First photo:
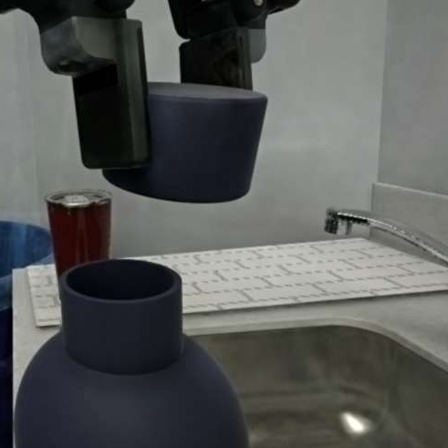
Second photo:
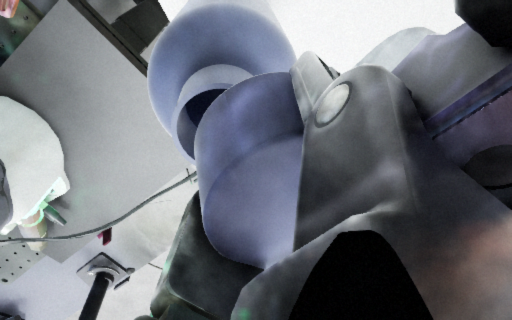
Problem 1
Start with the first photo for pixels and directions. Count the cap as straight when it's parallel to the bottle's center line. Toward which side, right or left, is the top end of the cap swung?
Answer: right

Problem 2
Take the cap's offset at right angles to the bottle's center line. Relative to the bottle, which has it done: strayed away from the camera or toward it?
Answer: away

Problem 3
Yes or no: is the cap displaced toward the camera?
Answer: No

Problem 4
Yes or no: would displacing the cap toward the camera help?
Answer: Yes

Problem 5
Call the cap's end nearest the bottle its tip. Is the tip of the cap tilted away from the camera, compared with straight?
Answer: Yes

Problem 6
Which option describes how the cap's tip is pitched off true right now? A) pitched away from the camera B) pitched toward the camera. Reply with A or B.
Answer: A

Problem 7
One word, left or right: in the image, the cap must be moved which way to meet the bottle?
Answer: left

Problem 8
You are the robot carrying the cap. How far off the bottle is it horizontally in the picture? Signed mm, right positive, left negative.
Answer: +17 mm

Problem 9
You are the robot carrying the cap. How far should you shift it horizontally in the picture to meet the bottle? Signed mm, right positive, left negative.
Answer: -17 mm
